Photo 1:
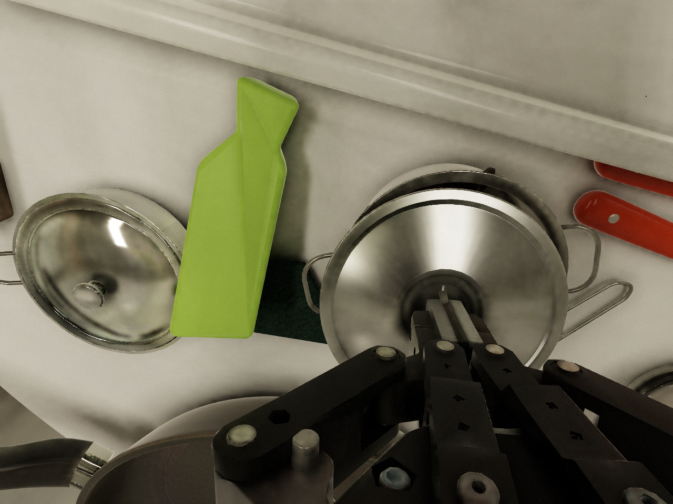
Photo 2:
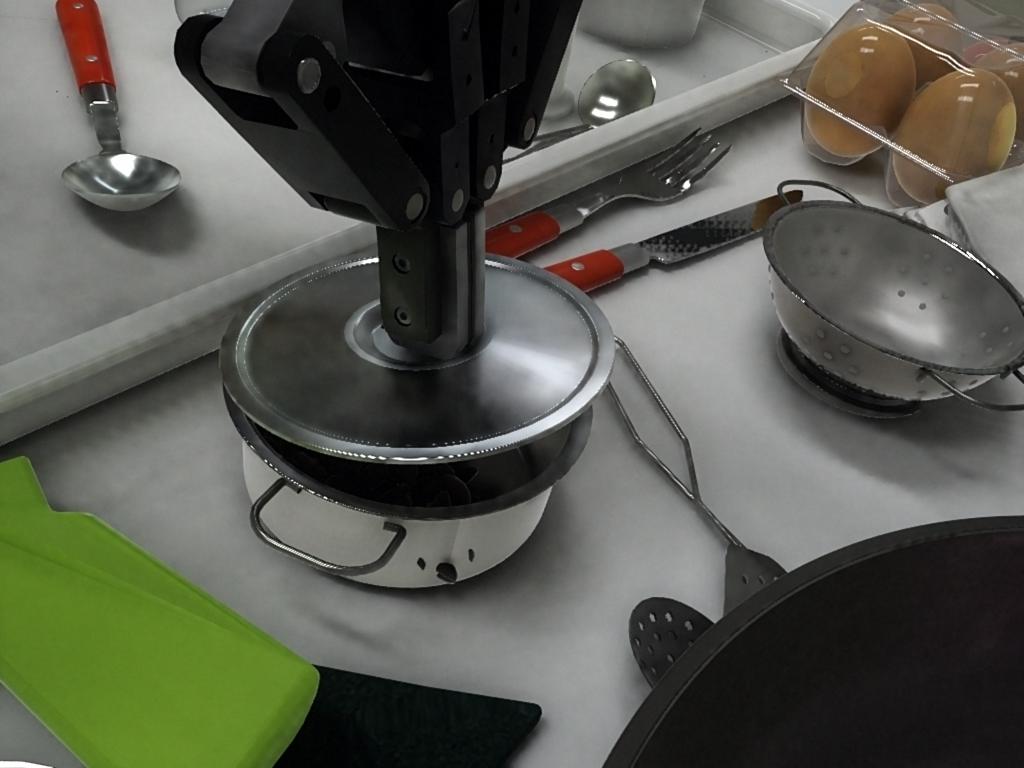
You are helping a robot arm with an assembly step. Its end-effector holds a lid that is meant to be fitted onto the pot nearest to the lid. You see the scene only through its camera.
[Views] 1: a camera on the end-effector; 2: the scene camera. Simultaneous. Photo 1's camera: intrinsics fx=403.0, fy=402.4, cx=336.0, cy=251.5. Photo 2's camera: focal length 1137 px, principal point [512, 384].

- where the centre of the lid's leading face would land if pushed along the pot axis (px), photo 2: [411, 397]
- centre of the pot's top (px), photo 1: [448, 278]
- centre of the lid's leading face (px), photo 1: [439, 308]

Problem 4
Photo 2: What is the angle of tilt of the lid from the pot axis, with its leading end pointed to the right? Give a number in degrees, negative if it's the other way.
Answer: 9

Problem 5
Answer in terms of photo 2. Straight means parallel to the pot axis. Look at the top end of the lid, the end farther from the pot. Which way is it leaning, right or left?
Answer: Left
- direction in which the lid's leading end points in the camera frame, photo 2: [-0.02, 0.82, 0.57]
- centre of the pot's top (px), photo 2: [412, 380]

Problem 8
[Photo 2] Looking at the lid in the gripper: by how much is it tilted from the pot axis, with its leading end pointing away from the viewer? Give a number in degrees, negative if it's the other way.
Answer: -6

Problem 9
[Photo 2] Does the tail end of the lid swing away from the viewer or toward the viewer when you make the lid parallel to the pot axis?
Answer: toward
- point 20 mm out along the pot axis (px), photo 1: [455, 304]
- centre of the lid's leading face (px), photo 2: [419, 344]

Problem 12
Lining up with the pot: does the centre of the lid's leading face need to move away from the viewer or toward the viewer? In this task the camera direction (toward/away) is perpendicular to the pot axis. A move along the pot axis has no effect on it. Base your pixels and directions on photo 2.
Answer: away
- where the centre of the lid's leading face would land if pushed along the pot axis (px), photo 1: [434, 284]
